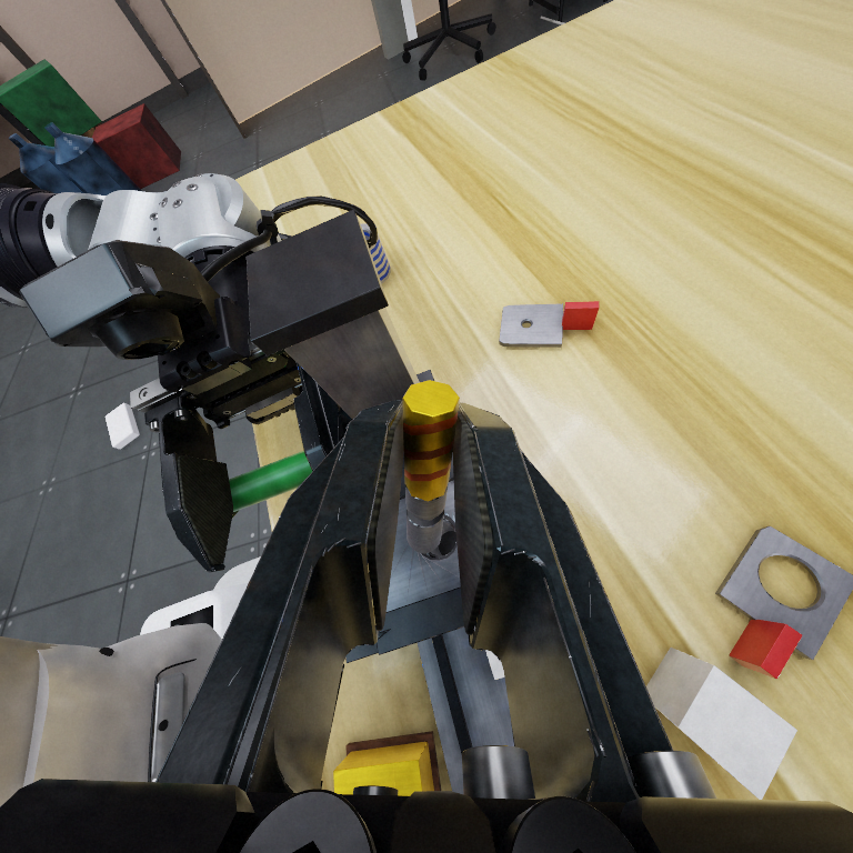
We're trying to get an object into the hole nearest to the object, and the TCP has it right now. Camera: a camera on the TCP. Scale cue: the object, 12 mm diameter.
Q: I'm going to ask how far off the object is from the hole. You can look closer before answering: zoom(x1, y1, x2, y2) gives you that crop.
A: zoom(320, 470, 480, 630)
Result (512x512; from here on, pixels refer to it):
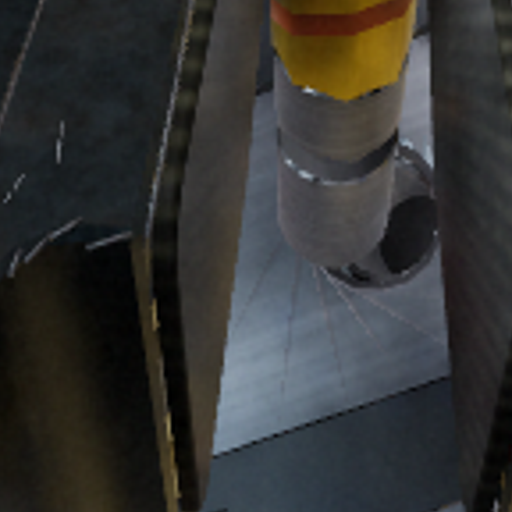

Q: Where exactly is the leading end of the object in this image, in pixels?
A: [332, 224]

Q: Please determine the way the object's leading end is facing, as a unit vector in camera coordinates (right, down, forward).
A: [-0.03, 0.71, 0.71]

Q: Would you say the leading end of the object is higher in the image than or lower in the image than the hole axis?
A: lower

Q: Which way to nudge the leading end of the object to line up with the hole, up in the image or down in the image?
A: up

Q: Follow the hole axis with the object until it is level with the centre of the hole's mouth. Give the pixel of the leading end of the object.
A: [348, 231]

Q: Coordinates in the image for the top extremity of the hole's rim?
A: [372, 141]

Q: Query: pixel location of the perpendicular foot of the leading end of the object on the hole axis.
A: [358, 204]

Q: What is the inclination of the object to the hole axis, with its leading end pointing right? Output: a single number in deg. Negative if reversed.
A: -14

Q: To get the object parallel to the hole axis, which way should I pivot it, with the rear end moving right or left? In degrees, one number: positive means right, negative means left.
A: -14

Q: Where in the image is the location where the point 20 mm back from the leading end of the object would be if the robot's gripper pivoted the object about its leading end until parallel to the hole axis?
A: [283, 202]

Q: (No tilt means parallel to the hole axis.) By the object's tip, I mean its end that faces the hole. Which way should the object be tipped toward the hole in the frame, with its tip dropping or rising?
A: rising

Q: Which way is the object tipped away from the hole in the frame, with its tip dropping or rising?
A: dropping

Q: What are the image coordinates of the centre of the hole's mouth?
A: [373, 213]

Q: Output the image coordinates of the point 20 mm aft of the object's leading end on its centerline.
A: [337, 129]

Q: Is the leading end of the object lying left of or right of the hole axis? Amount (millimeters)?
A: 3.0 mm left

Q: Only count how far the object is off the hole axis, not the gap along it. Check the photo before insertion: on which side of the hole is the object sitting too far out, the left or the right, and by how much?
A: The left, 3.0 mm

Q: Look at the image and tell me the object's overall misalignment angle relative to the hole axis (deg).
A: 25
